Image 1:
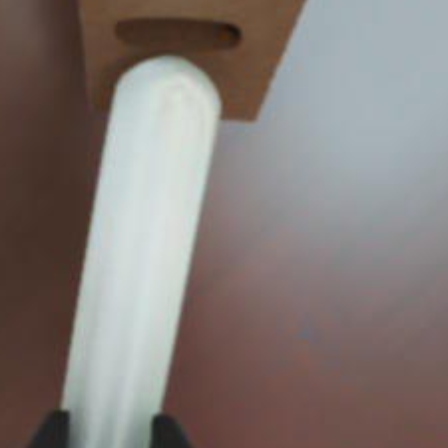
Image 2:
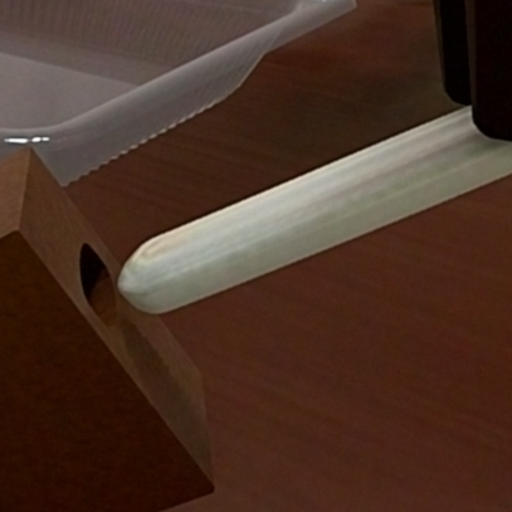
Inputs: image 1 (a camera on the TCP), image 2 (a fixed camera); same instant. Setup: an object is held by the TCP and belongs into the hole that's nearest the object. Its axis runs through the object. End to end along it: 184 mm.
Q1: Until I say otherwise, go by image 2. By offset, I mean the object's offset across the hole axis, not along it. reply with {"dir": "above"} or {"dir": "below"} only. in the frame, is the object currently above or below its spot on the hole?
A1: {"dir": "below"}
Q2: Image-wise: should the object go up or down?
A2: Up
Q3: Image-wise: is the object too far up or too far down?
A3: Too far down
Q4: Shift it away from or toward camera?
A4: Toward
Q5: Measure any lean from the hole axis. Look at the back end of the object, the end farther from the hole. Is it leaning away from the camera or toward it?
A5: Toward it
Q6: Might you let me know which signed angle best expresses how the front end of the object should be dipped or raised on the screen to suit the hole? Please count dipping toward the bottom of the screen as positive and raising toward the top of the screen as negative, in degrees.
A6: +3°
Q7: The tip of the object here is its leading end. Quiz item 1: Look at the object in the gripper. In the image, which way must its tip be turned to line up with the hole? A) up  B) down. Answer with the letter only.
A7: B
